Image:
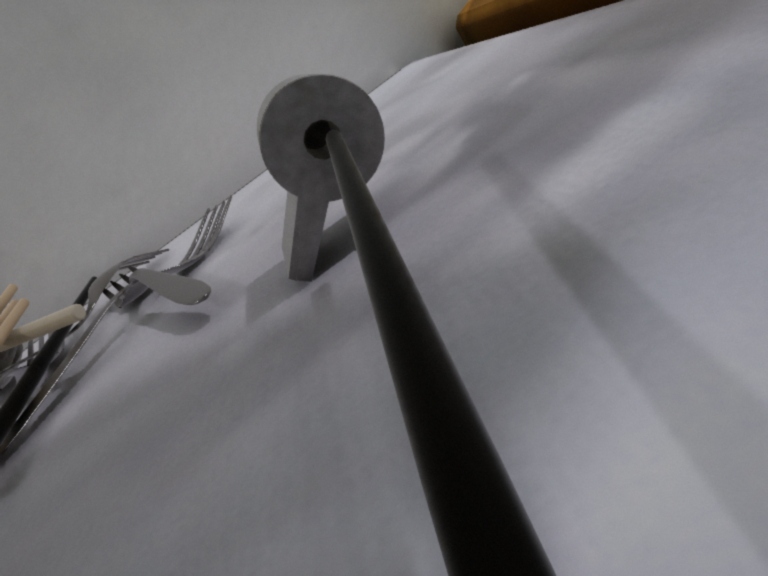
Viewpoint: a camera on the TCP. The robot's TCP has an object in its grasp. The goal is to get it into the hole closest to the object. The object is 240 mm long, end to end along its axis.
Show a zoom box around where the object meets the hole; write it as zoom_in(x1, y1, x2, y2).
zoom_in(260, 80, 360, 180)
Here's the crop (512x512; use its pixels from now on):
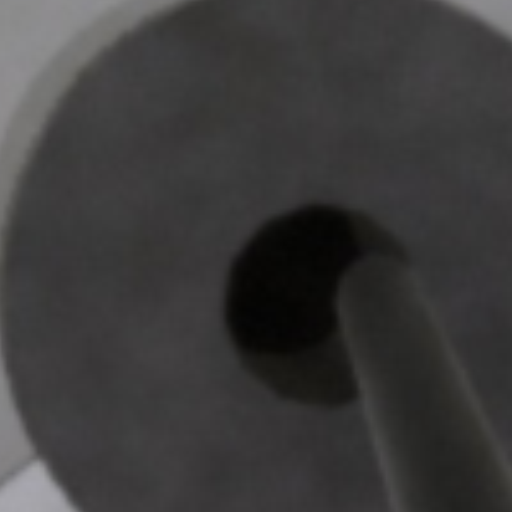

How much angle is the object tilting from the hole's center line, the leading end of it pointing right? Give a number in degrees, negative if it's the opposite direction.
+3

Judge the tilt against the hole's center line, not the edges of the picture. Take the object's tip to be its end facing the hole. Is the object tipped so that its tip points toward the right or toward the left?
Its tip points toward the right.

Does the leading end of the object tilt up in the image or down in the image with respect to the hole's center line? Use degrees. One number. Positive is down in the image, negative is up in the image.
-7

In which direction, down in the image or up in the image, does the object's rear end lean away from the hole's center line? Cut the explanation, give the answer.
down

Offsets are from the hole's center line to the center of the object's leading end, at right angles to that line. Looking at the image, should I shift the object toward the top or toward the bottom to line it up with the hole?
Shift it toward the bottom of the image.

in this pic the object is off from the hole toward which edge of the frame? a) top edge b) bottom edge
a

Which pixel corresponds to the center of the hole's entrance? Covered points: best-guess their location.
(323, 306)

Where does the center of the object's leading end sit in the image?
(377, 295)

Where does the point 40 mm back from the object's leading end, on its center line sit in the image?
(452, 489)

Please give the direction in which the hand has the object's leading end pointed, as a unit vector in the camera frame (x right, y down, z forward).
[-0.14, -0.40, 0.90]

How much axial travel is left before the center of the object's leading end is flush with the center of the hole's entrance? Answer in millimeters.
Unclear when looking along the axis: about 0 to 14 mm. A look from the side would help.

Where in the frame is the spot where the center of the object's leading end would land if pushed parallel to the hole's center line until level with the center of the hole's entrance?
(355, 280)

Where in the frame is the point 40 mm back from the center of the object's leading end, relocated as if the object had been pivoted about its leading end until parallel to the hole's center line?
(495, 377)
